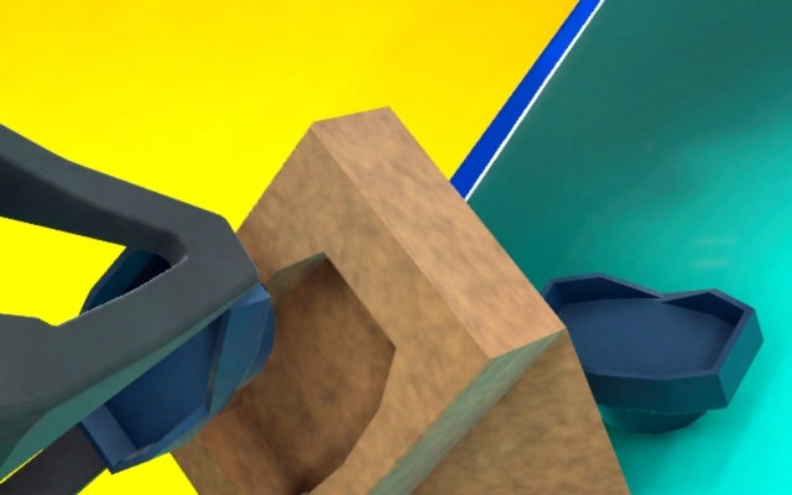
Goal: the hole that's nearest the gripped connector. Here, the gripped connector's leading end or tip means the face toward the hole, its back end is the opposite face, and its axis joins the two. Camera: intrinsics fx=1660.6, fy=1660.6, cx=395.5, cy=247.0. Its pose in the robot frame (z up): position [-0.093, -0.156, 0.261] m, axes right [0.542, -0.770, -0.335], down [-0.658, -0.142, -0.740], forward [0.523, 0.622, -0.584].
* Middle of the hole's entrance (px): (286, 389)
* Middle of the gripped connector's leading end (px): (230, 322)
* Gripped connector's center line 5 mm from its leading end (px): (211, 328)
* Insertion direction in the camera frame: [0.64, -0.20, 0.75]
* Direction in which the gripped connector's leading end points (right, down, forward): [0.63, -0.22, 0.75]
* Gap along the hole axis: 2.6 mm
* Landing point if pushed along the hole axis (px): (239, 318)
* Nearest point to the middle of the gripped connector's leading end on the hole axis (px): (277, 392)
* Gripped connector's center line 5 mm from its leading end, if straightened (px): (211, 328)
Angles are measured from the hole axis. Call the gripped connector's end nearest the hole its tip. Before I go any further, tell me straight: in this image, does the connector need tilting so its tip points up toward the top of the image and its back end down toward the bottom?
No
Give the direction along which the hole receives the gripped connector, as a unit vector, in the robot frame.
[0.86, 0.00, -0.50]
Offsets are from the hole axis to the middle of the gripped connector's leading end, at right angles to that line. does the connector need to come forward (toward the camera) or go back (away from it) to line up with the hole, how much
forward, 5.9 mm
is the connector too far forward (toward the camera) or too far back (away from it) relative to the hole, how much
too far back, 5.9 mm
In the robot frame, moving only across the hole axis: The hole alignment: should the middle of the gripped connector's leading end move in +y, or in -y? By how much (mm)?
-y, 11.7 mm
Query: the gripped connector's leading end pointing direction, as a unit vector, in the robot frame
[0.88, 0.01, -0.48]
